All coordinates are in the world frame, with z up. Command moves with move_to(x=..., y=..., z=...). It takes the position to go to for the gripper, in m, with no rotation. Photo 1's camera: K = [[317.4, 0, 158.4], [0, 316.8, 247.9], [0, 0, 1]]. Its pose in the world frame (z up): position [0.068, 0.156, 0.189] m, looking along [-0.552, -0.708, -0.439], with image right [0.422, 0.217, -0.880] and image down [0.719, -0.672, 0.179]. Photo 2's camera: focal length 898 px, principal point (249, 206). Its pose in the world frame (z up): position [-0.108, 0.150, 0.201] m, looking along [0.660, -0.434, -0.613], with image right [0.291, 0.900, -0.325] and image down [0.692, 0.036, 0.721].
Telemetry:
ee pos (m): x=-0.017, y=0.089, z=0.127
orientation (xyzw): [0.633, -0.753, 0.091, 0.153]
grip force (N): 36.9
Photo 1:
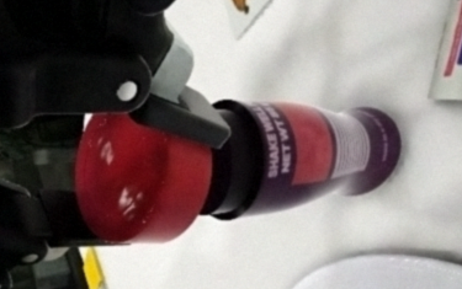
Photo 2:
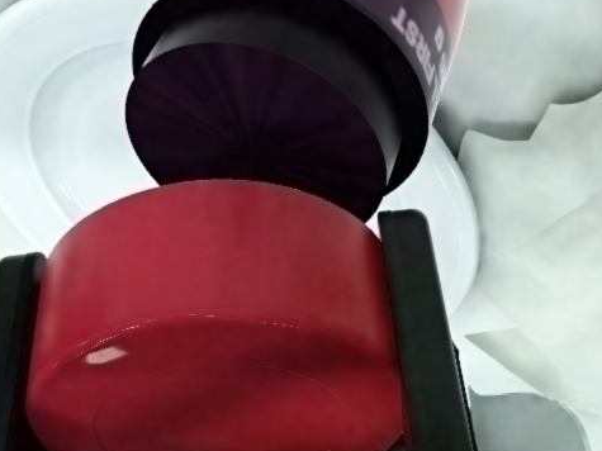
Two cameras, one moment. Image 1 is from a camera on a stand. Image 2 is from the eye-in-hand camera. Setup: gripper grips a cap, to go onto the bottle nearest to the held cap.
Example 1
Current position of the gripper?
x=-0.017, y=0.089, z=0.127
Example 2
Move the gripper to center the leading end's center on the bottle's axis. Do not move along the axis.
move_to(x=-0.024, y=0.088, z=0.127)
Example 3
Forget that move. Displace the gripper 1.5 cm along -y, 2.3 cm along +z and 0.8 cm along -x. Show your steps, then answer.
Now at x=-0.017, y=0.089, z=0.127
Move by x=-0.008, y=-0.015, z=0.023
x: -0.017 - 0.008 = -0.025
y: 0.089 - 0.015 = 0.074
z: 0.127 + 0.023 = 0.150
Final answer: move_to(x=-0.025, y=0.074, z=0.150)
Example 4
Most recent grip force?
36.9 N
